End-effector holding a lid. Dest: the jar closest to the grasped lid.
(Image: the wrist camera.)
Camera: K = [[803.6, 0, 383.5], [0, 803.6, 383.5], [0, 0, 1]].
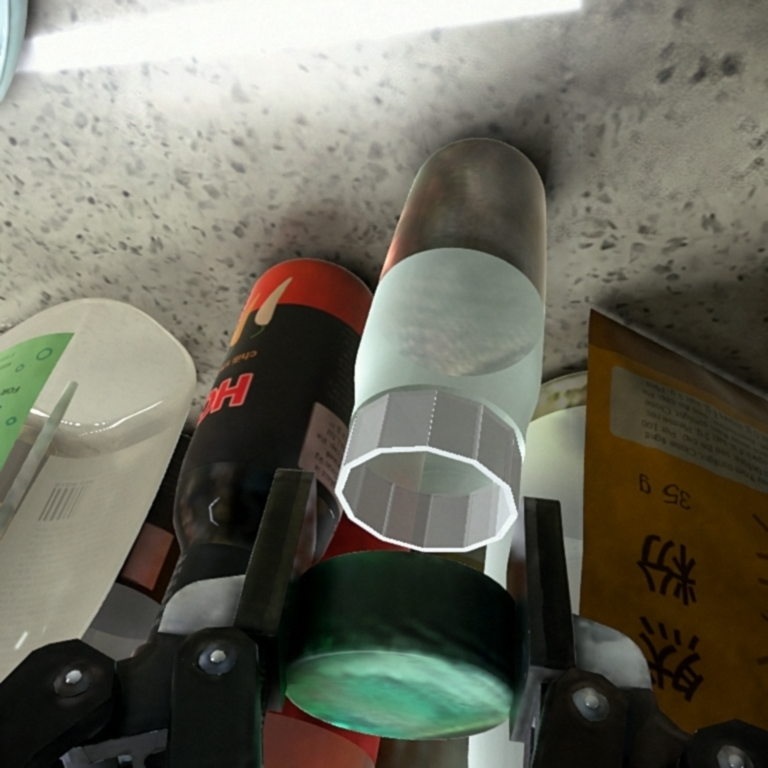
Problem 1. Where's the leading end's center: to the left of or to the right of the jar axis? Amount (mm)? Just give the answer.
Left, 0.6 mm
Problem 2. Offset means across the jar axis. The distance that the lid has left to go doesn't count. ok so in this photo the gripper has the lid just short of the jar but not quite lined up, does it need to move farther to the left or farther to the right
farther to the right
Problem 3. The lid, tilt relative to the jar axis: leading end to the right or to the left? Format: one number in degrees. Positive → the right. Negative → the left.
-4
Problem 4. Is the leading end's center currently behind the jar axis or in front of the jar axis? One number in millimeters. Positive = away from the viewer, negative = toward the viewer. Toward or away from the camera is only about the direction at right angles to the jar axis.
+4.4
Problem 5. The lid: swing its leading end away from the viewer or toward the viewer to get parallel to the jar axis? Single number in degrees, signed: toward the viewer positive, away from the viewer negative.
-1
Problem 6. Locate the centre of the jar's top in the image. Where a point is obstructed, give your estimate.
[425, 503]
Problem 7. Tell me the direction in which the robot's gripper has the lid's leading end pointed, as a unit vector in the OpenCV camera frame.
[0.10, -0.74, 0.66]
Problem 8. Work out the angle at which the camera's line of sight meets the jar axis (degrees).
56°
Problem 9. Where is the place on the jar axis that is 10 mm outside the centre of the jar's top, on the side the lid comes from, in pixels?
[417, 546]
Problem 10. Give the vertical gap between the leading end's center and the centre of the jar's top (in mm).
20.2 mm
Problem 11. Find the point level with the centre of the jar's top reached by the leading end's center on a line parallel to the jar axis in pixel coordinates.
[420, 514]
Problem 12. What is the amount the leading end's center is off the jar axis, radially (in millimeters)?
4.4 mm
